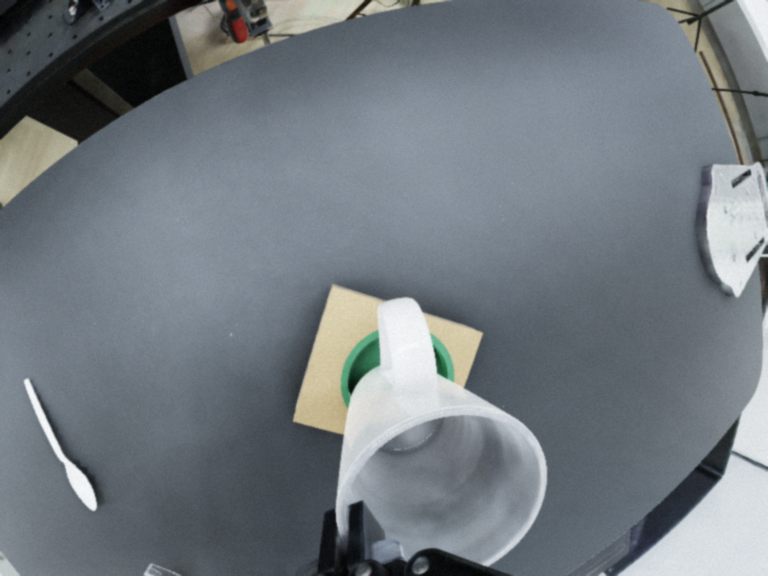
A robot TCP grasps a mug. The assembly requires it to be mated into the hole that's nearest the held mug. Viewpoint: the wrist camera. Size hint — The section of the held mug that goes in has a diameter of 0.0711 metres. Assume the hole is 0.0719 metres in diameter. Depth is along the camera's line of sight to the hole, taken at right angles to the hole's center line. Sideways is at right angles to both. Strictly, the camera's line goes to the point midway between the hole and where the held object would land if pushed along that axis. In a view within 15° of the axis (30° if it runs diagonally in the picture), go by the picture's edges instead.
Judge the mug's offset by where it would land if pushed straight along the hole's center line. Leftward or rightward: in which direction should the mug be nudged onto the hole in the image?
Rightward
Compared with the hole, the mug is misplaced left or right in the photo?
Left
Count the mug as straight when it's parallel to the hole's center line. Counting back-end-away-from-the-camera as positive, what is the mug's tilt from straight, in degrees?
-5 degrees
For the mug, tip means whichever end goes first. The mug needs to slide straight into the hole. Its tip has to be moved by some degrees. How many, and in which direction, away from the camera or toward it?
5 degrees, toward the camera.
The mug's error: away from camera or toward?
Away from the camera.
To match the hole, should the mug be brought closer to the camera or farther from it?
Closer
